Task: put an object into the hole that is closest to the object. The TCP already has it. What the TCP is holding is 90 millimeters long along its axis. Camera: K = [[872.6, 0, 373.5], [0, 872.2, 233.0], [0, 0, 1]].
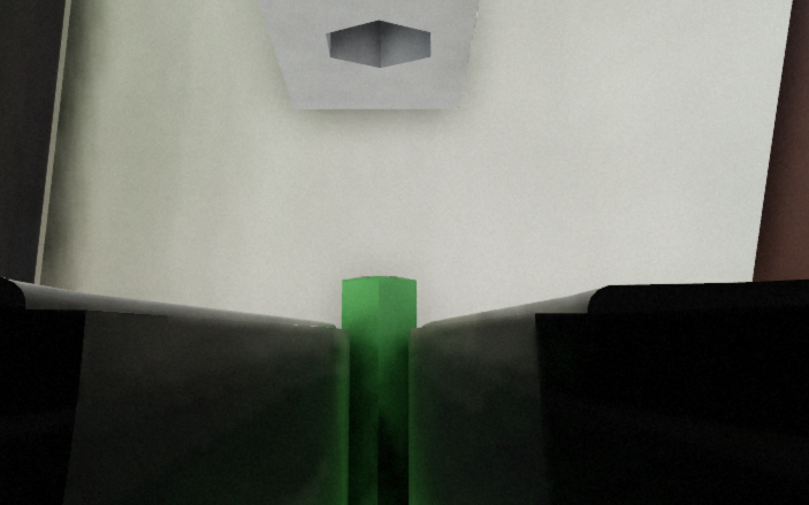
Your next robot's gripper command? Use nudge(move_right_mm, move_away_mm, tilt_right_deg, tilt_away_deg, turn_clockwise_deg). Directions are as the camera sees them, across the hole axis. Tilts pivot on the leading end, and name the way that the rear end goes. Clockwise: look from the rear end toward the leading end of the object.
nudge(-0.1, -1.7, 0, 1, 0)
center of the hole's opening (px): [379, 45]
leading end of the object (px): [379, 281]
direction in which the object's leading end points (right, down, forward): [0.01, -0.97, 0.22]

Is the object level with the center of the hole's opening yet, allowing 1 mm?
no
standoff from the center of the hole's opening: 23 mm
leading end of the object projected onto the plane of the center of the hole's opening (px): [381, 52]
